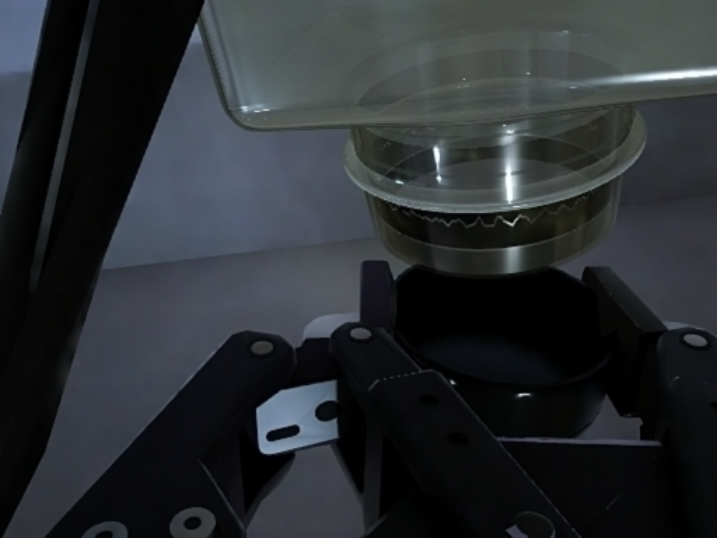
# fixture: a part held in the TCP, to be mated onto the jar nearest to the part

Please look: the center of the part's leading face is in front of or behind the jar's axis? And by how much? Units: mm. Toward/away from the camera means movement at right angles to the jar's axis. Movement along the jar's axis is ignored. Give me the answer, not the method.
2.7 mm behind
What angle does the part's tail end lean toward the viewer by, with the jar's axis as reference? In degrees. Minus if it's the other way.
5
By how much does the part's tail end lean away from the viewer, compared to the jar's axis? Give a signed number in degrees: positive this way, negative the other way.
-5
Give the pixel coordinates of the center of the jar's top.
[490, 208]
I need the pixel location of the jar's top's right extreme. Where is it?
[617, 200]
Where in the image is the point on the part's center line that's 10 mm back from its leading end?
[493, 342]
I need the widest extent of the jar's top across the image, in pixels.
244
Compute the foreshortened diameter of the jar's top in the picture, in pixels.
123
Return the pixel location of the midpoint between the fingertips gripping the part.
[481, 295]
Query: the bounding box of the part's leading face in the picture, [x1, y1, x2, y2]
[383, 250, 621, 389]
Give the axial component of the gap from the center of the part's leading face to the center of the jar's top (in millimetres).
29.0
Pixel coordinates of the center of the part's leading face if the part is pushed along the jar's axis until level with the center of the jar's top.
[494, 201]
